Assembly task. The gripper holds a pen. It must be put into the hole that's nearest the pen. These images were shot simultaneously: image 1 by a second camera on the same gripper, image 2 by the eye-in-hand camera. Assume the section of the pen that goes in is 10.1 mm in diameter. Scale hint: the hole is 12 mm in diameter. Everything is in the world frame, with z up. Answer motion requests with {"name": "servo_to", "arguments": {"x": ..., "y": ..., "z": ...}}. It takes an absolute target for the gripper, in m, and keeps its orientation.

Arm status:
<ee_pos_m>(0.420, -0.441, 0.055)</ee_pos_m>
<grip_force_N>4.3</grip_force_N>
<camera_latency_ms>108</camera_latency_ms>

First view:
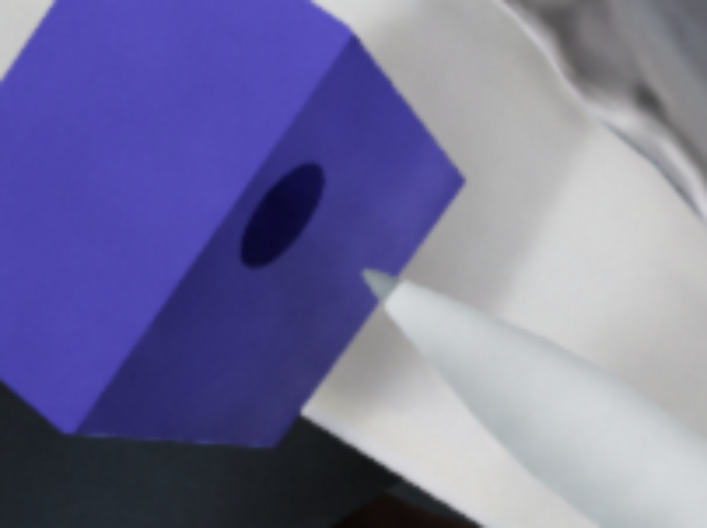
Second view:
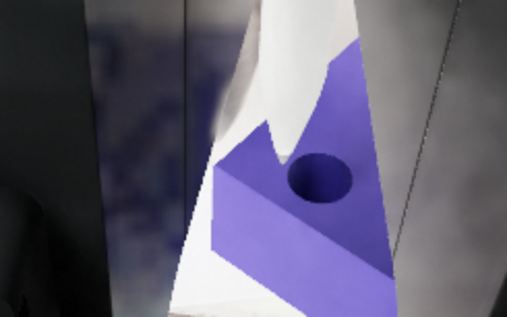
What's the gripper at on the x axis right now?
0.420 m

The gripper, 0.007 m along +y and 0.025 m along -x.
{"name": "servo_to", "arguments": {"x": 0.395, "y": -0.434, "z": 0.055}}

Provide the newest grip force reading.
4.3 N
